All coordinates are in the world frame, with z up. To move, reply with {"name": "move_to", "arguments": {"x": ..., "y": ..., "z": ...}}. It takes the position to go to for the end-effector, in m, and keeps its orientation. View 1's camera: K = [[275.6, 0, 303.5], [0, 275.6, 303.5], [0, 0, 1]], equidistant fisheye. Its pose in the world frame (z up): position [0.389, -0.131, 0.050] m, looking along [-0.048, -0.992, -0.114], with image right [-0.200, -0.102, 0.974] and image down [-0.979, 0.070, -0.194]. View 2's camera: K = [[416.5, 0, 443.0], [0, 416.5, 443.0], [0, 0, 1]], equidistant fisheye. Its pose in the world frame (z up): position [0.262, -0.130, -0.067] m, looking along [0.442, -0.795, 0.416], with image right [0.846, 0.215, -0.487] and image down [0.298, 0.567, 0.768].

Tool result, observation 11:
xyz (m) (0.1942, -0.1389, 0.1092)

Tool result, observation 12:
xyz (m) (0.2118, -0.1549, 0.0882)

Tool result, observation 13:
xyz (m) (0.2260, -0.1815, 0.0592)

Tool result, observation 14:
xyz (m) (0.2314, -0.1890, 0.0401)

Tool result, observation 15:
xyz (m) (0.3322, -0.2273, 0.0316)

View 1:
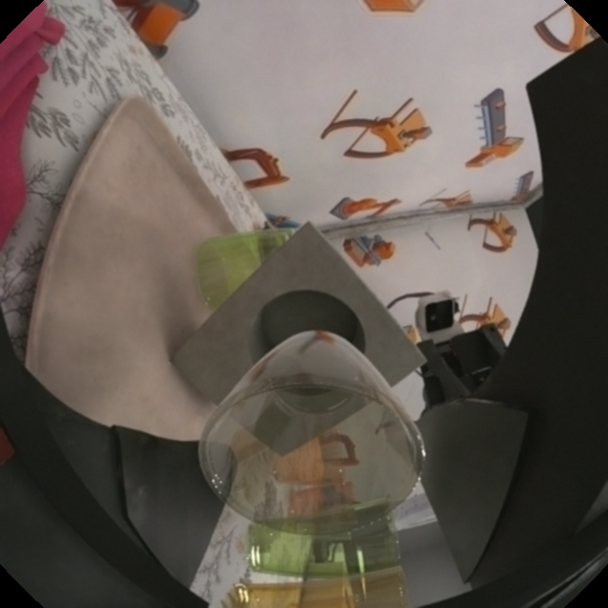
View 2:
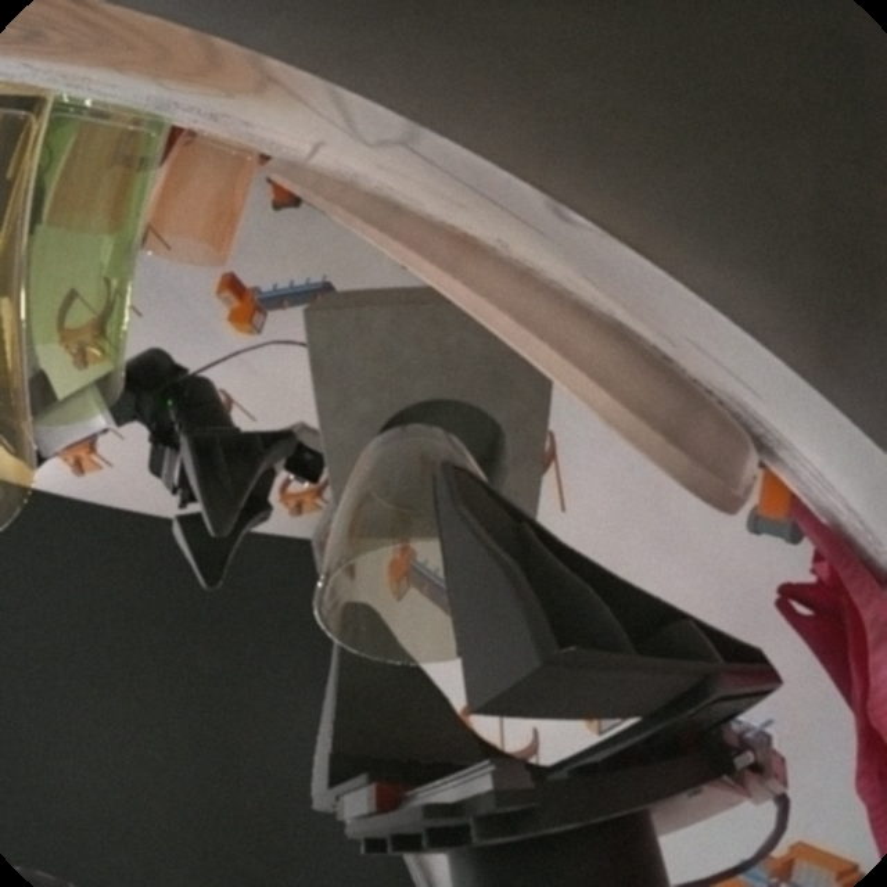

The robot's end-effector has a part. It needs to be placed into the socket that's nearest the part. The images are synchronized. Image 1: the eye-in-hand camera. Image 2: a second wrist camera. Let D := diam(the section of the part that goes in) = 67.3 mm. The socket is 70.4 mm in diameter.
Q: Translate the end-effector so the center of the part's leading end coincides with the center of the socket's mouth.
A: {"name": "move_to", "arguments": {"x": 0.3473, "y": -0.2372, "z": 0.0280}}
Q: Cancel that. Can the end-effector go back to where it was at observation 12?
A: {"name": "move_to", "arguments": {"x": 0.2118, "y": -0.1549, "z": 0.0882}}
